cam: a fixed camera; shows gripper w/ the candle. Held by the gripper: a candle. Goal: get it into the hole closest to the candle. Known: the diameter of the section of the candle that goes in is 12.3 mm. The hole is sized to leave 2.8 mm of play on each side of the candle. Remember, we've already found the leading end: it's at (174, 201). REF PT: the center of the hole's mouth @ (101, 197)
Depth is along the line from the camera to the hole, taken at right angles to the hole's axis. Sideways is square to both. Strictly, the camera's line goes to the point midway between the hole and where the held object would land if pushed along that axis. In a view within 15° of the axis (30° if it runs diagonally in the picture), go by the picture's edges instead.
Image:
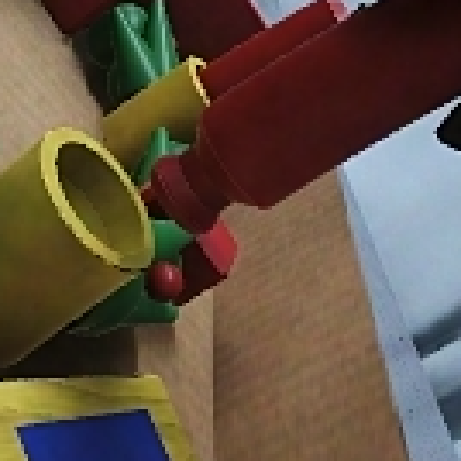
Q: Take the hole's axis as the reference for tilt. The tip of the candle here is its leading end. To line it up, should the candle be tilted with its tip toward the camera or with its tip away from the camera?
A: Tilt it 3° with its tip away from the camera.

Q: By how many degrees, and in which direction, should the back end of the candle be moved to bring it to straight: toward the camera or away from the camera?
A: 3°, toward the camera

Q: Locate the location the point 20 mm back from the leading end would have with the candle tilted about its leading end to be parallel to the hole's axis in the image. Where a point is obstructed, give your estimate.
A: (302, 122)

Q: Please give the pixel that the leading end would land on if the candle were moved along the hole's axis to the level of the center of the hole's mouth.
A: (123, 236)

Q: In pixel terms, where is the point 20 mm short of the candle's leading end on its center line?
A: (301, 116)

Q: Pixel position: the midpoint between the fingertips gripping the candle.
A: (446, 18)

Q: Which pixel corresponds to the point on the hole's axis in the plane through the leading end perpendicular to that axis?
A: (151, 161)

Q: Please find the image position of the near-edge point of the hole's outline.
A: (75, 214)

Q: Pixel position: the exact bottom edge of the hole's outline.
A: (138, 251)

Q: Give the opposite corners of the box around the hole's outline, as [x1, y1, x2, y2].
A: [55, 142, 143, 254]
